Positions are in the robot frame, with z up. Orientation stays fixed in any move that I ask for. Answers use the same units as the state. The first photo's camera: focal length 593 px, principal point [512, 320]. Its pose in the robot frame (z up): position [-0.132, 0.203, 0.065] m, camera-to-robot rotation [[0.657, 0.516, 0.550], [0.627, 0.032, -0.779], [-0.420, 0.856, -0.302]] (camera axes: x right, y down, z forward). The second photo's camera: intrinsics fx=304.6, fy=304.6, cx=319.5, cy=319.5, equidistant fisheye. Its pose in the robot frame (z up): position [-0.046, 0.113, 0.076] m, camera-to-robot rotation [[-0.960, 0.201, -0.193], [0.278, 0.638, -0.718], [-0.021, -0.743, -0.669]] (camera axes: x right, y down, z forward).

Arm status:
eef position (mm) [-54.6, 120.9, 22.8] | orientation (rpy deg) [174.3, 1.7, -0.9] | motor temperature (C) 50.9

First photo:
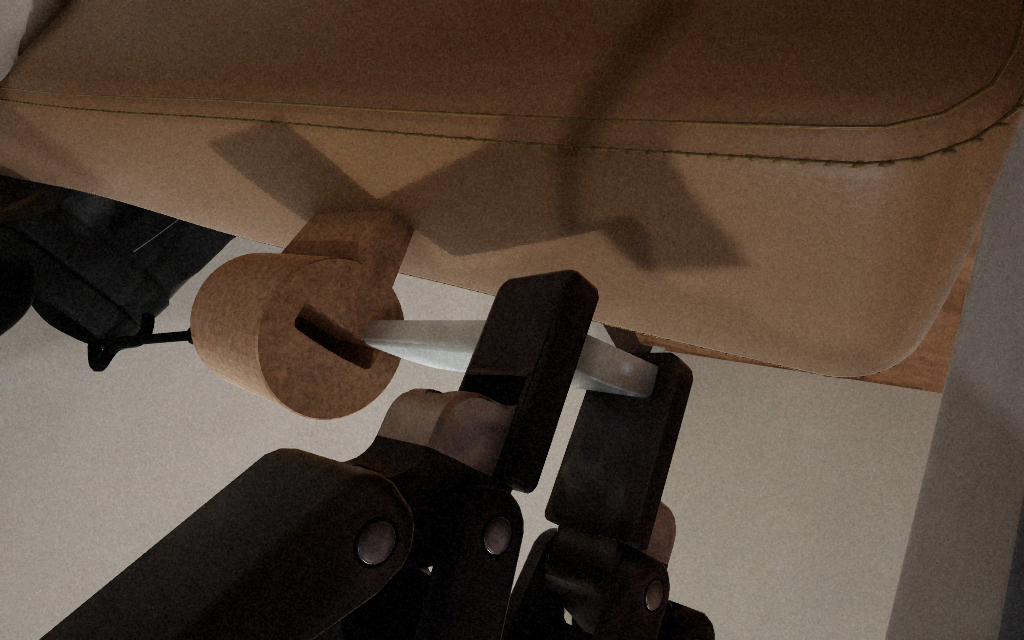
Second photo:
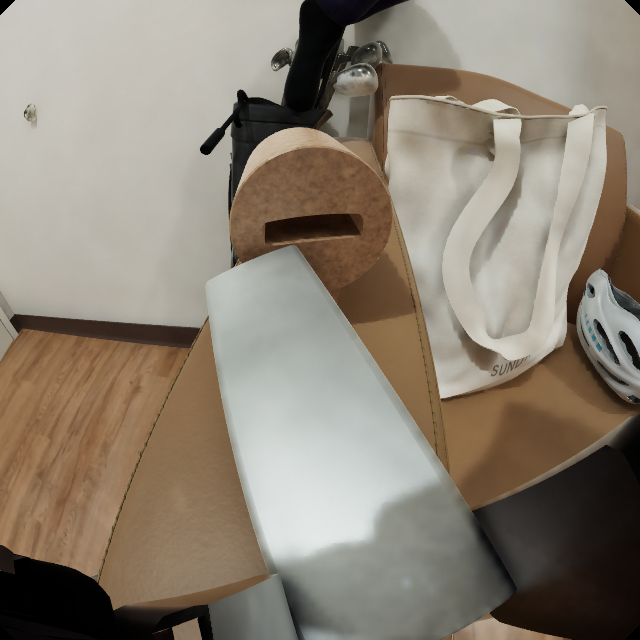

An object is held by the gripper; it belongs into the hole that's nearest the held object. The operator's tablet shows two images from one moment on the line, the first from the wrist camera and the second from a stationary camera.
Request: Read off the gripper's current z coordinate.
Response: 22.8
